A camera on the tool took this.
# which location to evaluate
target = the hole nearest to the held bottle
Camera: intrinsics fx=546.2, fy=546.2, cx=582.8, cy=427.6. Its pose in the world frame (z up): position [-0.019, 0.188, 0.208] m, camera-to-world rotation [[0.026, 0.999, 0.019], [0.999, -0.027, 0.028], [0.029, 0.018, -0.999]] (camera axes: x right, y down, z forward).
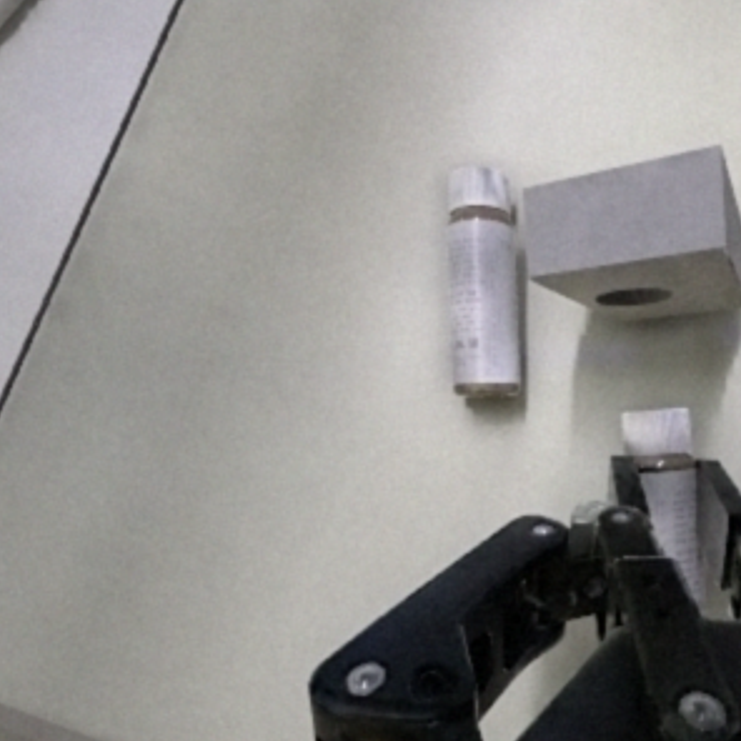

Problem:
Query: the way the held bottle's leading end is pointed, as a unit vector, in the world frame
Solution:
[-1.00, -0.04, -0.03]

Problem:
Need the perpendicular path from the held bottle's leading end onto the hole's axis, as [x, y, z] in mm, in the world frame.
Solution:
[0.1, -5.7, 6.2]

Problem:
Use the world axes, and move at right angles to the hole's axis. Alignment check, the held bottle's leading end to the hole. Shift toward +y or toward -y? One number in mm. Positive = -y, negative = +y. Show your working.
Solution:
Move to the right ≈ -4.8 mm, along [-0.03, 0.99, 0.15]
Move away from the viewer ≈ -6.9 mm, along [0.00, 0.15, -0.99]
y: -4.8 × 0.99 + -6.9 × 0.15 = -5.8 mm
So: 5.8

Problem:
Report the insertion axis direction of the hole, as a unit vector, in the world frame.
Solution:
[-1.00, -0.03, 0.00]

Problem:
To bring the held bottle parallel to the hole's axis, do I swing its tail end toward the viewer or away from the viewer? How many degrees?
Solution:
Away, 1°

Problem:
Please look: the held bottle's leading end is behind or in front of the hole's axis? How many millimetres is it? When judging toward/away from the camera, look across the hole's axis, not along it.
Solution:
Hard to tell from this view: somewhere between 1.0 mm behind and 16.0 mm behind. A closer look or another angle would help.
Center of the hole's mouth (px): (633, 297)
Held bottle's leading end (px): (654, 410)
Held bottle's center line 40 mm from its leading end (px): (663, 536)
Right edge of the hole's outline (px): (673, 294)
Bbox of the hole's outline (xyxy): [594, 288, 673, 306]
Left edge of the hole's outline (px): (594, 300)
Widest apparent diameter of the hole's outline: 78 px
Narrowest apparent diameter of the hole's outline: 17 px
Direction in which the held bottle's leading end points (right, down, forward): [-0.07, -1.00, 0.01]
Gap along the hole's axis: 34.8 mm
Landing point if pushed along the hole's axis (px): (649, 301)
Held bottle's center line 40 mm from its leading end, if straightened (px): (661, 536)
